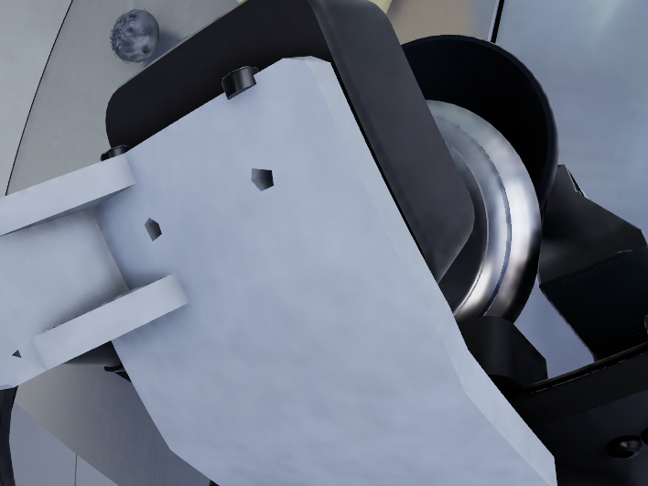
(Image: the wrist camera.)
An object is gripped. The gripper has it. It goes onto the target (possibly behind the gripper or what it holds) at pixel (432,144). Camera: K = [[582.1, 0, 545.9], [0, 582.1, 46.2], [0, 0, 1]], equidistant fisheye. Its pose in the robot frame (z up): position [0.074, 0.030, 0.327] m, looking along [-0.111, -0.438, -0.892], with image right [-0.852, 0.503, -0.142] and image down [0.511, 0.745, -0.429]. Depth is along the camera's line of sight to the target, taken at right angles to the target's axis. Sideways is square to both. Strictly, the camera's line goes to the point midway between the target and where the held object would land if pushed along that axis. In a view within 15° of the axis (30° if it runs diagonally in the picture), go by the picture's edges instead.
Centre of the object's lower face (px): (408, 235)
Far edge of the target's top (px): (343, 90)
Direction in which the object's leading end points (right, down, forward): [0.28, 0.37, 0.89]
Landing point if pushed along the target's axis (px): (420, 239)

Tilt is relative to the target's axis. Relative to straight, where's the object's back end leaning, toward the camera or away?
It's leaning away from the camera.

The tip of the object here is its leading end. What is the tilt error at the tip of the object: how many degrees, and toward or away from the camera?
5.6° toward the camera

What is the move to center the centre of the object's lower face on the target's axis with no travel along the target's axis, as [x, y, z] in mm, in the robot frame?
[-13.7, -19.6, 0.0]

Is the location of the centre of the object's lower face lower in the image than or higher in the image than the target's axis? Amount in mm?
Lower, 22 mm

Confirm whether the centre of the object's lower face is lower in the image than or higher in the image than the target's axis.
Lower

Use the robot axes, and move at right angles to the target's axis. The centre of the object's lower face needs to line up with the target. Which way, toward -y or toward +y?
-y

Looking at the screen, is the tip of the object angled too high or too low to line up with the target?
Too high

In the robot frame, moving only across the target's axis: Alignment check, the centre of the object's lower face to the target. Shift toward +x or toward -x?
-x

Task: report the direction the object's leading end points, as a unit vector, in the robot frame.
[-0.15, 0.02, -0.99]
